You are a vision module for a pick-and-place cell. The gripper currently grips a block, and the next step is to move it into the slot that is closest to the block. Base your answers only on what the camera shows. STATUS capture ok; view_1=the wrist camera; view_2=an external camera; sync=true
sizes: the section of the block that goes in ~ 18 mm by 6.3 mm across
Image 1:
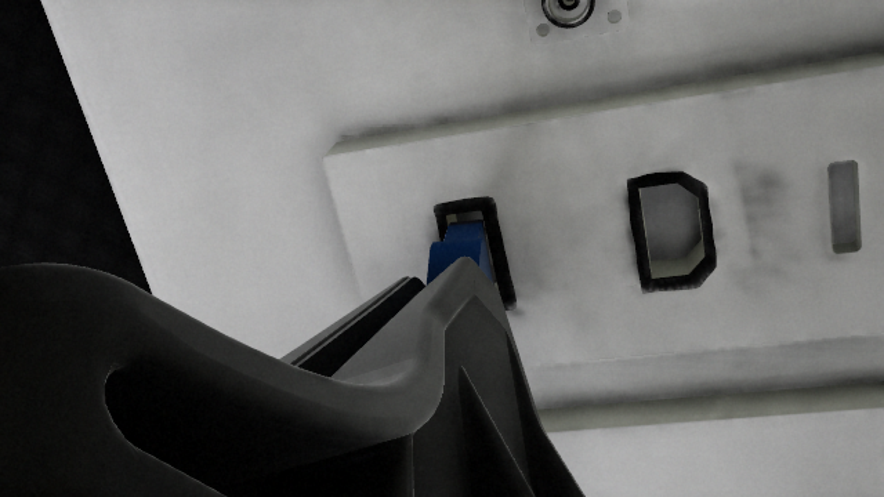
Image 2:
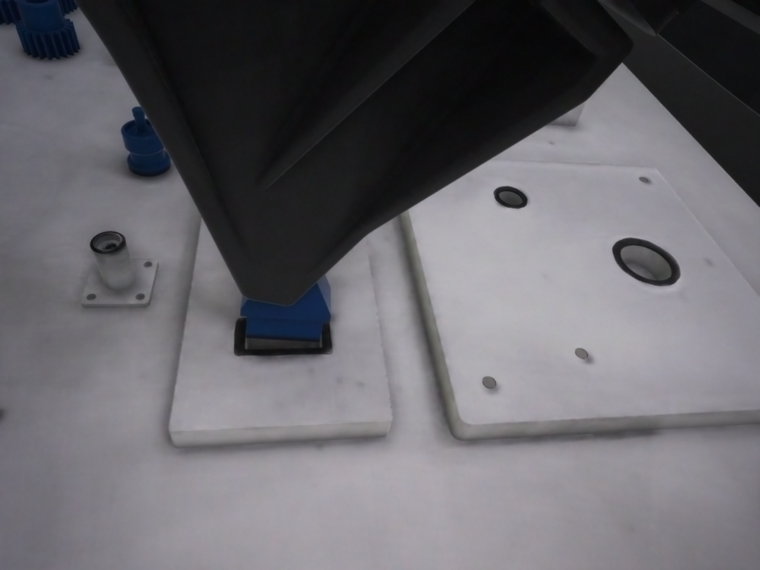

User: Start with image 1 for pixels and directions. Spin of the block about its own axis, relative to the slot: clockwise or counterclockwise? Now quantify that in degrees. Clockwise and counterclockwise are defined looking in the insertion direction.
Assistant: Clockwise, 3 deg

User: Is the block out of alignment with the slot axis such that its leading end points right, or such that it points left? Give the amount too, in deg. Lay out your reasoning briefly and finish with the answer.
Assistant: Leading end at (474, 263)
10 mm back along its center line: (466, 290)
If it were straight, that would be at (465, 287)
The difference has a component of 1.9 px right
At about 5.6 px/mm, that's 1.9 / 5.6 = 0.3 mm
Its tail end leans asin(0.3 / 10) = 2° that way, so its leading end points left
So: Left, 2 deg

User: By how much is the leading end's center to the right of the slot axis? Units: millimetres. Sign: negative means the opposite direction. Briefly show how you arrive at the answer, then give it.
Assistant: Leading end at (474, 263), slot at (473, 258)
Gap along the axis ≈ 2.2 mm
Pushed straight in, it lands at (475, 258)
Its miss has a component of 2.3 px right
Scale that way ≈ 5.25 px/mm
Offset = 2.3 / 5.25 = 0.4 mm
So: 0.4
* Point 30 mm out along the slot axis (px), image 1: (445, 337)
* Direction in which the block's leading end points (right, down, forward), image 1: [0.16, -0.47, 0.87]
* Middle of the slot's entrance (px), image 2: (284, 336)
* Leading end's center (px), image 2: (283, 330)
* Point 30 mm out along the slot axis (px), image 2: (284, 252)
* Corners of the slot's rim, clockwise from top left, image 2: (245, 326), (321, 325), (322, 347), (244, 349)
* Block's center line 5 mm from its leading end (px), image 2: (285, 317)
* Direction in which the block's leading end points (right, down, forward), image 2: [-0.20, 0.67, 0.71]
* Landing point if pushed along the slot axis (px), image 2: (283, 335)

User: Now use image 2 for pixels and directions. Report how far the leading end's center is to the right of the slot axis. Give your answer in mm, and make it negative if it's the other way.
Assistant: 0.0

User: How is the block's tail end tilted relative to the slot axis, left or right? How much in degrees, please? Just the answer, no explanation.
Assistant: Right, 4 deg

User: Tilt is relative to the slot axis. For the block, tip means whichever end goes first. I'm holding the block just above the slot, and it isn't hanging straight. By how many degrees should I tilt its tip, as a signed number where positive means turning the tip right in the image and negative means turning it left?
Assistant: 4°
